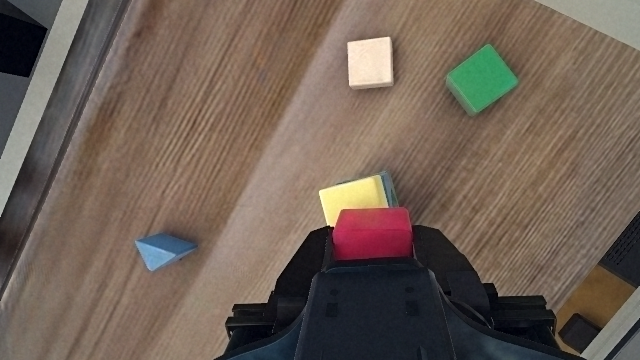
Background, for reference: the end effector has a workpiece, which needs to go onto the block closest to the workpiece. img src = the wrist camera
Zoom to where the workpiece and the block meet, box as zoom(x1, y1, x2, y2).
zoom(230, 60, 490, 320)
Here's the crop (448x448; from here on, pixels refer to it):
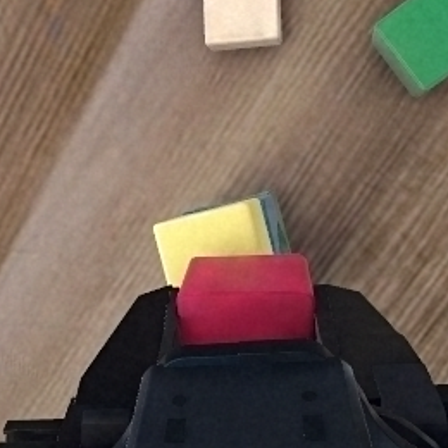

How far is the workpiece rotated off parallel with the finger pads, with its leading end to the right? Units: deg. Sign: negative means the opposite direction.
0

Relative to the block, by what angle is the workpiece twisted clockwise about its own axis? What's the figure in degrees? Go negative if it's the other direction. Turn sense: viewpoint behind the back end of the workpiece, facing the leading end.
12

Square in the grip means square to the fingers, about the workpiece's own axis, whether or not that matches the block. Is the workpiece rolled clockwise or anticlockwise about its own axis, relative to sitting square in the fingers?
clockwise

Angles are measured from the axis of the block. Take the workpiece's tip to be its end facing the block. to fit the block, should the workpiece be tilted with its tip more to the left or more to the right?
right

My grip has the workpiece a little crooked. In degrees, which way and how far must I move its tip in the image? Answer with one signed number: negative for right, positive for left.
-7°

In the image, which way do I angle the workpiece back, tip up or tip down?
Tip down

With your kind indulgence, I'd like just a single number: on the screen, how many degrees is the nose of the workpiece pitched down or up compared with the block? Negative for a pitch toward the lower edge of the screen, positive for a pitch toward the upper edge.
+10°

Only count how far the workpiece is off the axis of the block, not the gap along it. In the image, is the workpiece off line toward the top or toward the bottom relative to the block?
Toward the top
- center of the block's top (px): (223, 312)
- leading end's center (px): (250, 306)
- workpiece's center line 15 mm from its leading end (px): (250, 330)
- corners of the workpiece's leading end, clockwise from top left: (189, 255), (307, 251), (310, 357), (197, 357)
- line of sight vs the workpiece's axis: 22°
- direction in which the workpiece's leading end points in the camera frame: [0.15, -0.24, 0.96]
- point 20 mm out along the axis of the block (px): (210, 330)
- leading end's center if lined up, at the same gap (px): (216, 322)
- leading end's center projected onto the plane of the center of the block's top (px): (255, 298)
